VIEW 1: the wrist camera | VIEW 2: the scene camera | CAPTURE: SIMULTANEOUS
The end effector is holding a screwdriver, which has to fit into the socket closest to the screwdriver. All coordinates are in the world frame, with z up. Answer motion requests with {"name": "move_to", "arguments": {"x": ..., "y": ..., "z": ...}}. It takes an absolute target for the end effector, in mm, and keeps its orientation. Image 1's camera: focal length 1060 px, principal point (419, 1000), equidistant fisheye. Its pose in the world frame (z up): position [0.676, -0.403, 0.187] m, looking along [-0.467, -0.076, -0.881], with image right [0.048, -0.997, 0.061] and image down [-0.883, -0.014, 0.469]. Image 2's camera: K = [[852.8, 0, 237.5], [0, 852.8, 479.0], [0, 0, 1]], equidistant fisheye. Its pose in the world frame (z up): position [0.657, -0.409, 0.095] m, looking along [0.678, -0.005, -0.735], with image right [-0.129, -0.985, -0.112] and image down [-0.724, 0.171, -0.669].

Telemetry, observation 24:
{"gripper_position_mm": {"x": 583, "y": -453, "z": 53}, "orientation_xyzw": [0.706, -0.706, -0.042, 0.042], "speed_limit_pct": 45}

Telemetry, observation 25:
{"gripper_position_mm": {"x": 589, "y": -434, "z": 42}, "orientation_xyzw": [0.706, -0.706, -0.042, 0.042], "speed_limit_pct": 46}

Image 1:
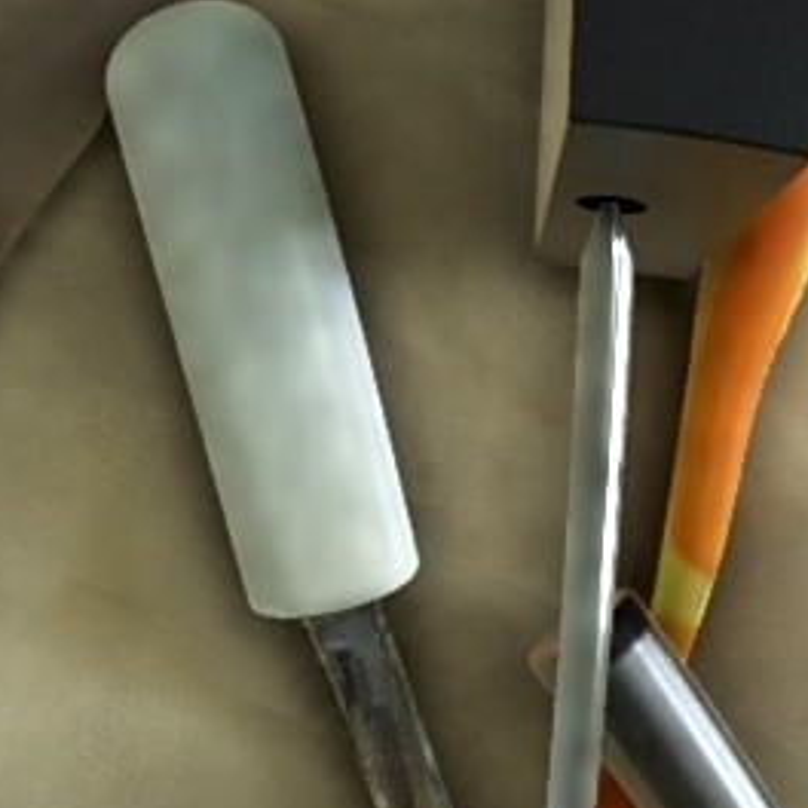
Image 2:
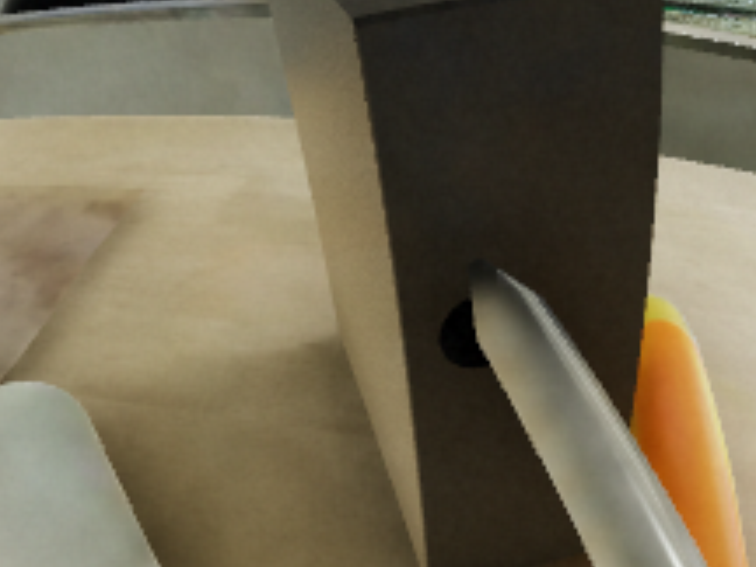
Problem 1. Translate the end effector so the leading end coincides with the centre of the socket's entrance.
{"name": "move_to", "arguments": {"x": 592, "y": -436, "z": 33}}
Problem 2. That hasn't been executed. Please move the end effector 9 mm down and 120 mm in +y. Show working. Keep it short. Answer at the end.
Now at {"x": 589, "y": -434, "z": 42}
Move by {"x": 0, "y": 120, "z": -9}
x: 589 + 0 = 589
y: -434 + 120 = -314
z: 42 - 9 = 33
Answer: {"name": "move_to", "arguments": {"x": 589, "y": -314, "z": 33}}
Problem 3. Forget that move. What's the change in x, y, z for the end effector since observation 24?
{"x": 6, "y": 19, "z": -11}
